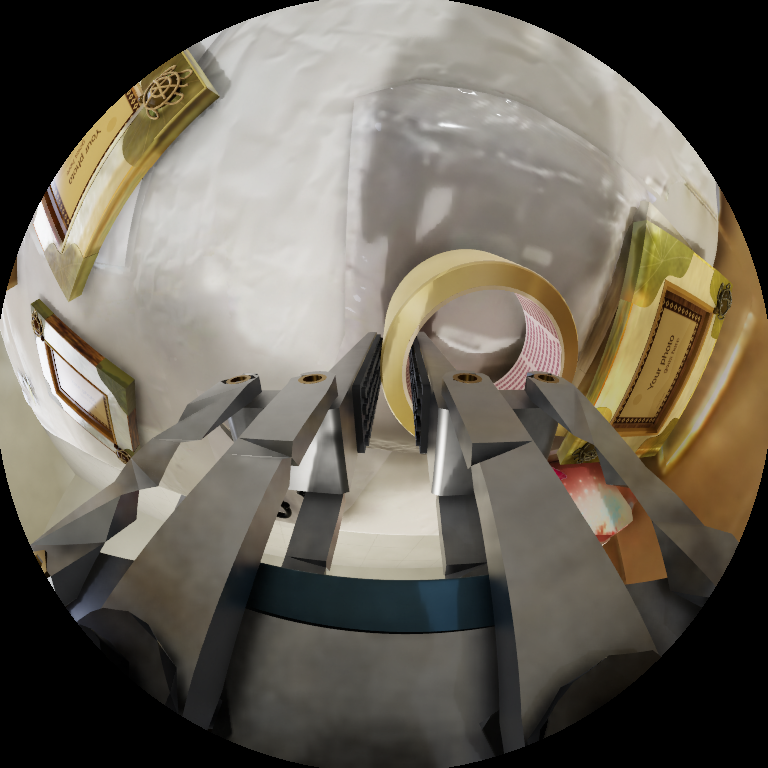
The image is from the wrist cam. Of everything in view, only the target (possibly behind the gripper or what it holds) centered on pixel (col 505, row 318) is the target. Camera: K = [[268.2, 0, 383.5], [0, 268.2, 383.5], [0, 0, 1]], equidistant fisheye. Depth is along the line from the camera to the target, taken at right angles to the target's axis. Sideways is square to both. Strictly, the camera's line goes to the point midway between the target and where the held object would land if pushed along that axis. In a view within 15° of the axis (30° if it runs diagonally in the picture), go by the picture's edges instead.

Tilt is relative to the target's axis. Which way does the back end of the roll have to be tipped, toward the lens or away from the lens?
Away from the lens
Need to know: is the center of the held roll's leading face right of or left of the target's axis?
left
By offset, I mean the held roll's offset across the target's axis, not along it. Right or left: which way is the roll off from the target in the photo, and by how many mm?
Left, 24.5 mm
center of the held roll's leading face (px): [468, 335]
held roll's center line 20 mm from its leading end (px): [477, 350]
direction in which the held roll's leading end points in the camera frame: [0.04, -0.53, 0.85]
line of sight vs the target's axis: 33 deg
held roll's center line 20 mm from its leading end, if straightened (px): [479, 352]
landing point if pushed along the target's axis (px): [464, 330]
